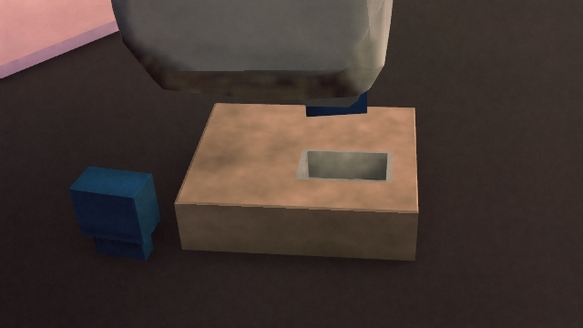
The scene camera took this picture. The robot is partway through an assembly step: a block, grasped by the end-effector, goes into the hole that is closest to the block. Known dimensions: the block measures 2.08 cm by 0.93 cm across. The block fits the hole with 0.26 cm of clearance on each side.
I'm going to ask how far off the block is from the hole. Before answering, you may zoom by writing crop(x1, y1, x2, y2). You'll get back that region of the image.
crop(230, 30, 430, 230)
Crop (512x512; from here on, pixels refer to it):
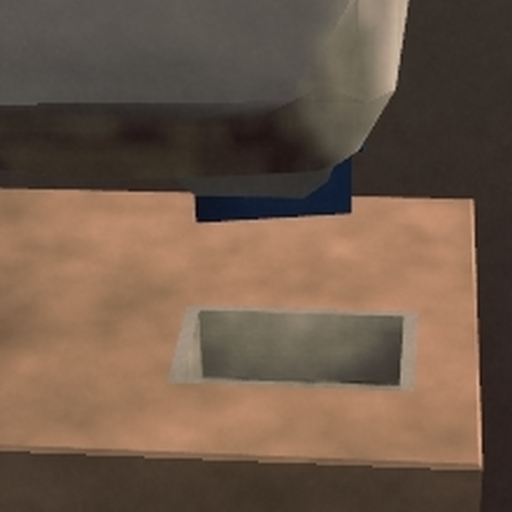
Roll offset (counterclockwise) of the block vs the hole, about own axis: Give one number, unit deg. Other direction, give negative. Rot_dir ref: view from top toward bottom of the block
7
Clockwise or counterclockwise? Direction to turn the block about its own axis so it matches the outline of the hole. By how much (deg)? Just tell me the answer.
7 degrees clockwise
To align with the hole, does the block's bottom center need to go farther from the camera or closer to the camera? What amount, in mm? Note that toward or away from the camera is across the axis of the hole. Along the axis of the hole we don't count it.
1.7 mm farther
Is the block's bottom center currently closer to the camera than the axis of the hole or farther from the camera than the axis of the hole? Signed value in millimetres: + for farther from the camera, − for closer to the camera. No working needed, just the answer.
-1.7
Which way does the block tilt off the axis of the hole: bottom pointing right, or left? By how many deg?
1 degree right
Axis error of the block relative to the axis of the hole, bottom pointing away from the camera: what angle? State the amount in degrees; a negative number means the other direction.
0
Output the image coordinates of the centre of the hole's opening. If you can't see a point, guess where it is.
[295, 346]
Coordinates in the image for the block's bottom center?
[273, 204]
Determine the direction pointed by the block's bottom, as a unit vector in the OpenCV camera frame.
[0.07, 0.82, 0.57]
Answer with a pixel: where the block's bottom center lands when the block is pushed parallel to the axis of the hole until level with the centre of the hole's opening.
[274, 354]
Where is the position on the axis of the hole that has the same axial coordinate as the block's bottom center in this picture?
[295, 196]
